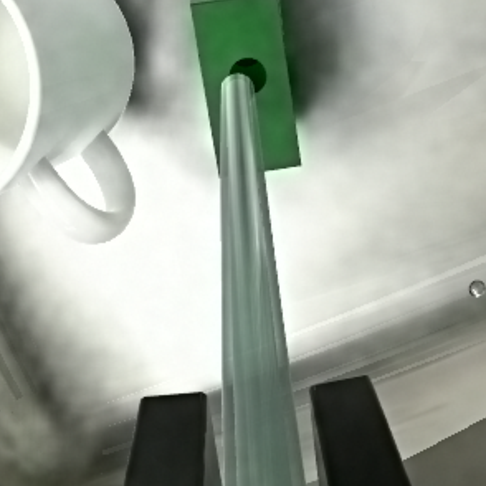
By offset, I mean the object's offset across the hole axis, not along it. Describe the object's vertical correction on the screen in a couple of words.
Move it up
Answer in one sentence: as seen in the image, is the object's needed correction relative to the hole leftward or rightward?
Its needed correction is rightward.
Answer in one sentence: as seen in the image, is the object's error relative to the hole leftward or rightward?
Its error is leftward.
